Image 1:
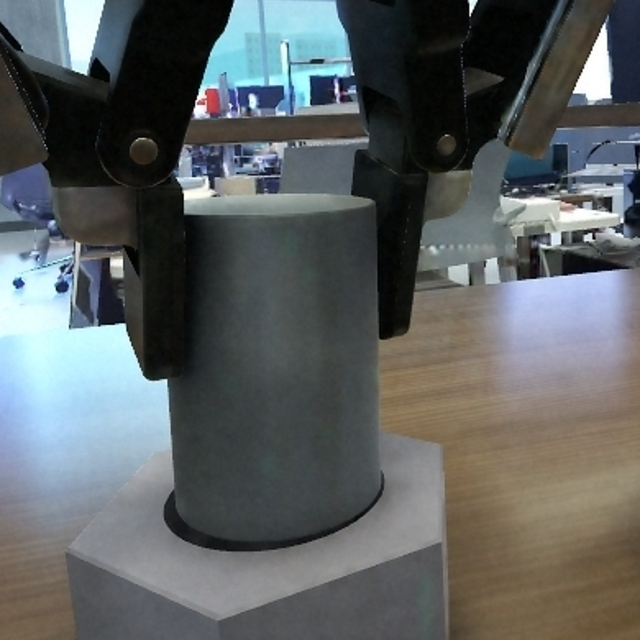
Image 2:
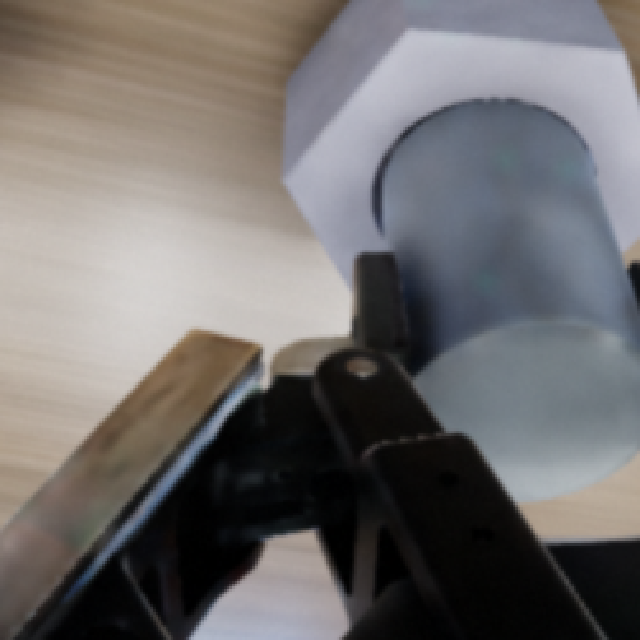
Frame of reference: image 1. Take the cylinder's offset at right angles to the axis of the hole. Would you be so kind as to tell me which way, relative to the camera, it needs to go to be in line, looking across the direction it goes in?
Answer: Away from the camera
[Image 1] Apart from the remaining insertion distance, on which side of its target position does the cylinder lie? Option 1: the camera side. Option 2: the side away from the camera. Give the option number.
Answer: 1
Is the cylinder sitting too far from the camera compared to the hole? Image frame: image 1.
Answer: No
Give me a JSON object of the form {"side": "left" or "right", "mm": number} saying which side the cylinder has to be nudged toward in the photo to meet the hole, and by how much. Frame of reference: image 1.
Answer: {"side": "left", "mm": 1}
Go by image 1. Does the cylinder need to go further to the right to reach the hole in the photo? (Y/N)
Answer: N
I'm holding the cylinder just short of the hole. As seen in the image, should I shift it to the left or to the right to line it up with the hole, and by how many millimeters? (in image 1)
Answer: To the left, 1 mm
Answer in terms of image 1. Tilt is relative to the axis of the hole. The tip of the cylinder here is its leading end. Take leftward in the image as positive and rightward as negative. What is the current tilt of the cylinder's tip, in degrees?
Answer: 2°
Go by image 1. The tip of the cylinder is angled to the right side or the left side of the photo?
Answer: It is angled to the left side.
